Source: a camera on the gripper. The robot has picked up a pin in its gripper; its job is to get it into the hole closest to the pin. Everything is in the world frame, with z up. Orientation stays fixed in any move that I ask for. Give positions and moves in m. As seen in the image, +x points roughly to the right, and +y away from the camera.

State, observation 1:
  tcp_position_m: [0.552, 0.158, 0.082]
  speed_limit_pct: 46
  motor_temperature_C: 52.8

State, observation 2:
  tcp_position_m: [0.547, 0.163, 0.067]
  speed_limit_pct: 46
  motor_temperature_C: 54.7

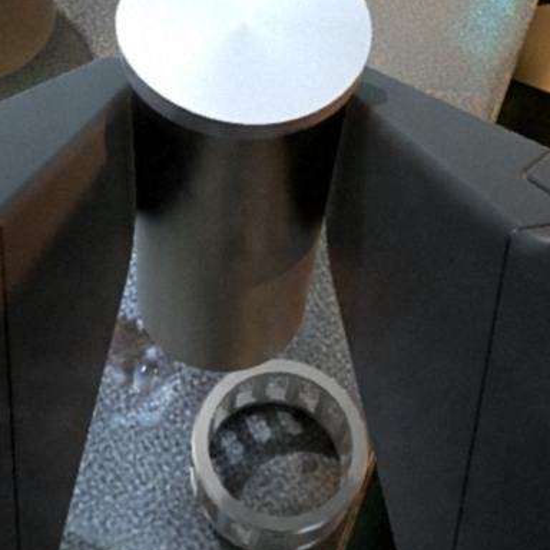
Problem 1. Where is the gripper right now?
[0.547, 0.163, 0.067]
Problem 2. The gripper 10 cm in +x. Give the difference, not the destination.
[0.100, 0.000, 0.000]
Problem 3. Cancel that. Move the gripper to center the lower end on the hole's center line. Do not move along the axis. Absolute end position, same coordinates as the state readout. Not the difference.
[0.557, 0.157, 0.067]
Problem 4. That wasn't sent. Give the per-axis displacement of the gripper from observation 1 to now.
[-0.005, 0.005, -0.015]
